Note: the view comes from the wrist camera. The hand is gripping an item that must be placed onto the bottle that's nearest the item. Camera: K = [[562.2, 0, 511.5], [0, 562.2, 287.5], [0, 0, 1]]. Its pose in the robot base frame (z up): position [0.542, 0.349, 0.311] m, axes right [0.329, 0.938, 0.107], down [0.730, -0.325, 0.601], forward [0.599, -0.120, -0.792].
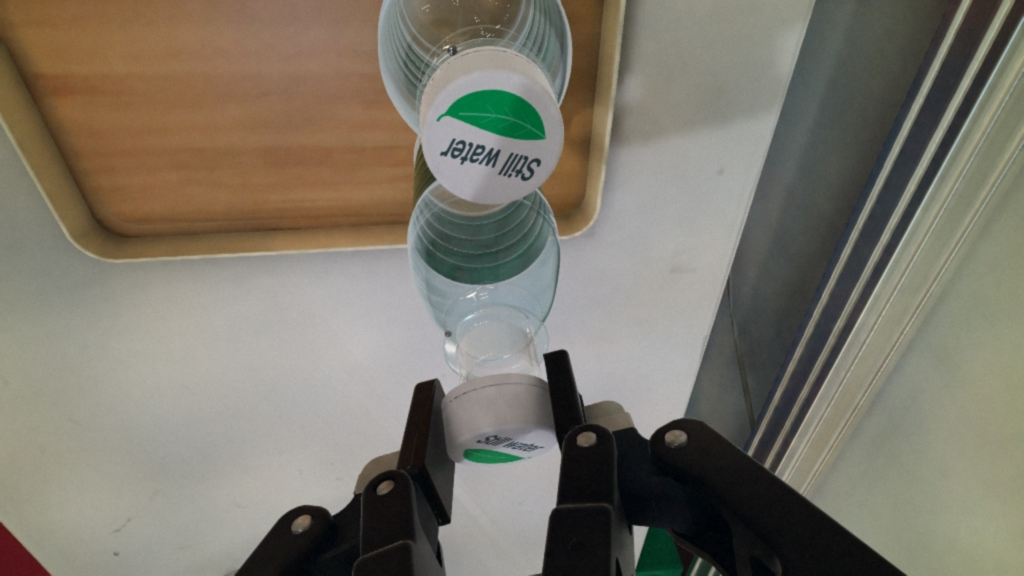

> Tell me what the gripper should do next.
Tilt the item's back end 18° towards the camera, pivoting on its leading end. Shift the item 2 mm right and 1 mm away from the camera. Then push it straight on.
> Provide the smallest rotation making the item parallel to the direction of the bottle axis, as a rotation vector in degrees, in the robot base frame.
[-4, -18, 0]
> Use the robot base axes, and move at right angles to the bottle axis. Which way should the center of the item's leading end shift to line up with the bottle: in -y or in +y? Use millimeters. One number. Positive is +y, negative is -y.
+2
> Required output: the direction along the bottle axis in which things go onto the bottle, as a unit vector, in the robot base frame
[0.00, 0.00, -1.00]
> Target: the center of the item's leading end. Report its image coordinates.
[496, 398]
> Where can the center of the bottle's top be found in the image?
[500, 382]
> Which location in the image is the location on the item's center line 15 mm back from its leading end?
[503, 447]
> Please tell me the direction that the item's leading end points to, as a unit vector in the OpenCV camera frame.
[-0.15, -0.81, 0.56]
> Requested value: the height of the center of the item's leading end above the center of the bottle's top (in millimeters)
7 mm
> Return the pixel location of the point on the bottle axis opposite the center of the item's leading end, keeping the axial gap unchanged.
[502, 398]
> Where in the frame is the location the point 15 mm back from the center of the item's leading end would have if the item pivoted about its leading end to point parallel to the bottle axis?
[501, 439]
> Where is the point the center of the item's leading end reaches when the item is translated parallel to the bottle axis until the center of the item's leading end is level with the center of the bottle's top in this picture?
[495, 382]
